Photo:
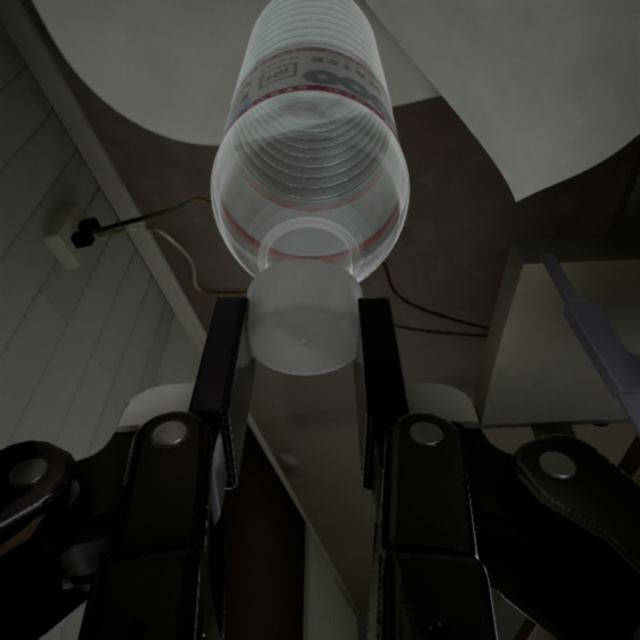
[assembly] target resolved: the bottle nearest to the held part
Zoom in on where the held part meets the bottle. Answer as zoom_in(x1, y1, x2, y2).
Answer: zoom_in(170, 90, 470, 390)
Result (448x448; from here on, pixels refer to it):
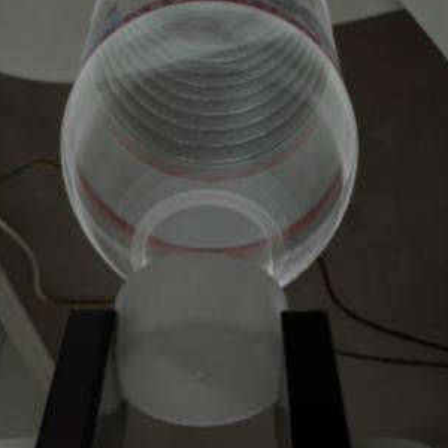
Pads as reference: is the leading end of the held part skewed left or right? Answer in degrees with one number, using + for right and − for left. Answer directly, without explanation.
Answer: 0
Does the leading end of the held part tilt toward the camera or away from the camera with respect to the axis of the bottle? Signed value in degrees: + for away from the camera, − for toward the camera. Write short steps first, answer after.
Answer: Leading end at (201, 314)
10 mm back along its center line: (201, 363)
If it were straight, that would be at (200, 358)
The difference has a component of 5.3 px away from the camera
At about 4.7 px/mm, that's 5.3 / 4.7 = 1.1 mm
Its tail end leans asin(1.1 / 10) = 6° that way, so its leading end points toward the camera
So: -6
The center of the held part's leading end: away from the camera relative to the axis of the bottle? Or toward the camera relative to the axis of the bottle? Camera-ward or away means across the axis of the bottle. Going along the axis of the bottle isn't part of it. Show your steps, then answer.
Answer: Leading end at (201, 314), bottle at (207, 259)
Gap along the axis ≈ 23.7 mm
Pushed straight on, it lands at (204, 227)
Its miss has a component of 31.3 px toward the camera
Scale that way ≈ 4.41 px/mm
Offset = 31.3 / 4.41 = 7.1 mm
So: toward
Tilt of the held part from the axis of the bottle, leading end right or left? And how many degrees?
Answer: 1° left
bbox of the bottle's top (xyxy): [130, 193, 285, 316]
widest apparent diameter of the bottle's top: 154 px
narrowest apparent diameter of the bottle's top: 123 px
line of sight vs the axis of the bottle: 38°
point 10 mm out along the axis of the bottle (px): (207, 293)
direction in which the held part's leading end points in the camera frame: [-0.01, -0.77, 0.64]
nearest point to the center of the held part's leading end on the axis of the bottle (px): (205, 346)
